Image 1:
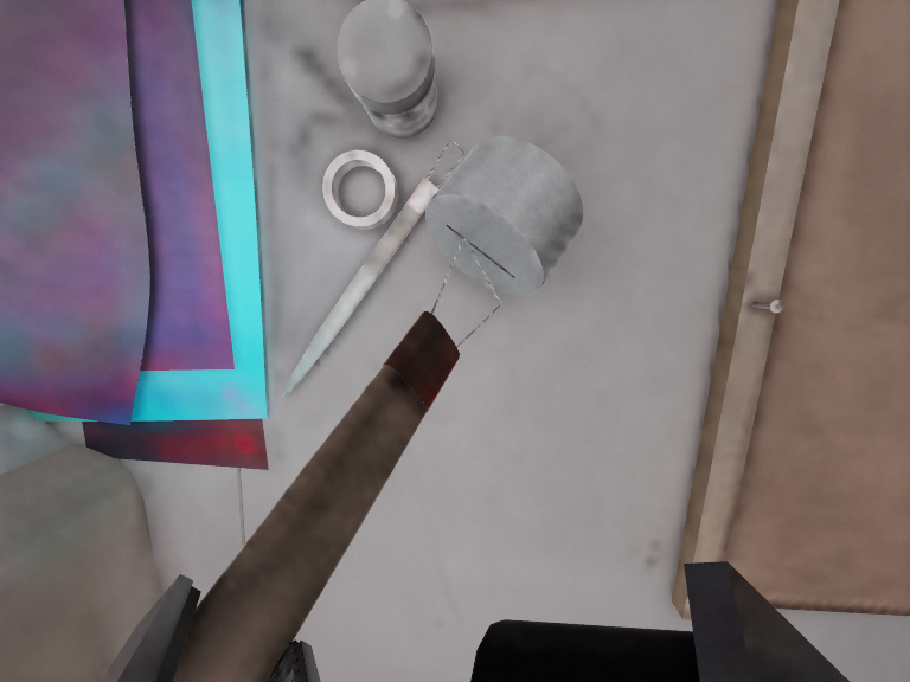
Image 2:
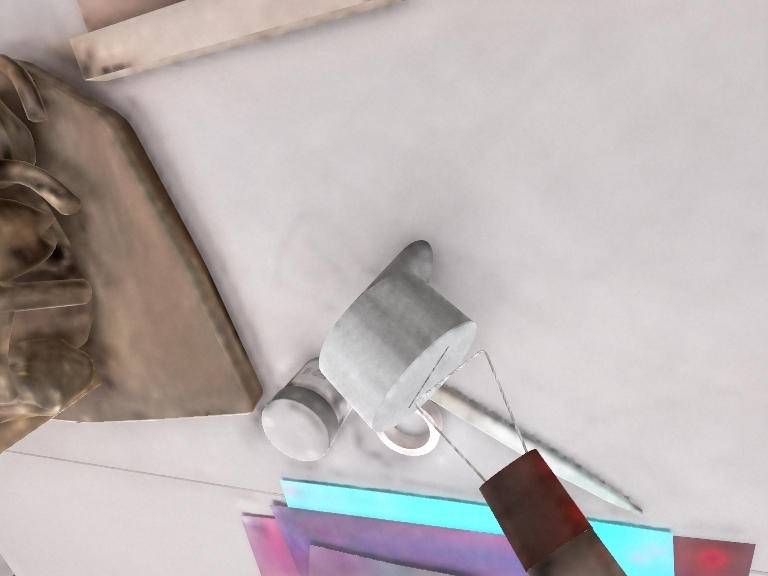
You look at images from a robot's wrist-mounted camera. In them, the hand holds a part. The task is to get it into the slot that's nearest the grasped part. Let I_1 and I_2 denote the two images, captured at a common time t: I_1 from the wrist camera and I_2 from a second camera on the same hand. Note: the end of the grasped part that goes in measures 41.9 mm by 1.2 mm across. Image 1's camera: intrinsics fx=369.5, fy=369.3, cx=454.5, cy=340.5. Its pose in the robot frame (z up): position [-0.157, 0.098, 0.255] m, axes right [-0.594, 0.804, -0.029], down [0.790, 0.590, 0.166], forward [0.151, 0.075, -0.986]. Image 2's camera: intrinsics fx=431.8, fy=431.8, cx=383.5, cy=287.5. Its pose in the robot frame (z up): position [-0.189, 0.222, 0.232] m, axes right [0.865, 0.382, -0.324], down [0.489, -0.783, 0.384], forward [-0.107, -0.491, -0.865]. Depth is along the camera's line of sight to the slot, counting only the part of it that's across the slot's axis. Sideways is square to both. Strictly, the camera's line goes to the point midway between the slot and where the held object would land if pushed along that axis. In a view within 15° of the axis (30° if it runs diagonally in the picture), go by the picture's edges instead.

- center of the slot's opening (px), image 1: (481, 251)
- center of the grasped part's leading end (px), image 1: (484, 271)
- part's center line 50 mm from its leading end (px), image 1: (438, 338)
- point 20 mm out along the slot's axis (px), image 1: (458, 281)
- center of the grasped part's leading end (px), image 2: (447, 375)
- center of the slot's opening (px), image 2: (427, 378)
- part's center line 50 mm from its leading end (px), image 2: (510, 473)
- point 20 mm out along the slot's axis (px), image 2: (459, 409)
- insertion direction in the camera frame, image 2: [-0.67, -0.60, 0.43]
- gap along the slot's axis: 6.1 mm
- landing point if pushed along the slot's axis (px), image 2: (437, 366)
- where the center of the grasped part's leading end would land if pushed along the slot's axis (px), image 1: (490, 262)
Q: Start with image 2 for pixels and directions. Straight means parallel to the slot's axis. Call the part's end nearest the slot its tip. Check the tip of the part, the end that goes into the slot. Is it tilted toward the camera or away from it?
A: Away from it
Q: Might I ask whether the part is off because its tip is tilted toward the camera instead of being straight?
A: No
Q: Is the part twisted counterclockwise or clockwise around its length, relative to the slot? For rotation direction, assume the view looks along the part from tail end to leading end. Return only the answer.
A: clockwise
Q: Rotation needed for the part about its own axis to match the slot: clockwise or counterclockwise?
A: counterclockwise
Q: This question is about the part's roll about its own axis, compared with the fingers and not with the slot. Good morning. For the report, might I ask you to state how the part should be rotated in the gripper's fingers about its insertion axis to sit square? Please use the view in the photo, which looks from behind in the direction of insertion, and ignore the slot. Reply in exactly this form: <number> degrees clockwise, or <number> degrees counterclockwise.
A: 19 degrees counterclockwise
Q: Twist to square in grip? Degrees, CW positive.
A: -19°
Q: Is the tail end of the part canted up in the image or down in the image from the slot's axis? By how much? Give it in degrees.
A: down, 13°
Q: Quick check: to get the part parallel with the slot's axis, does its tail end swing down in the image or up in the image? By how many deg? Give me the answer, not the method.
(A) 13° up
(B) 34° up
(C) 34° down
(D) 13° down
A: A
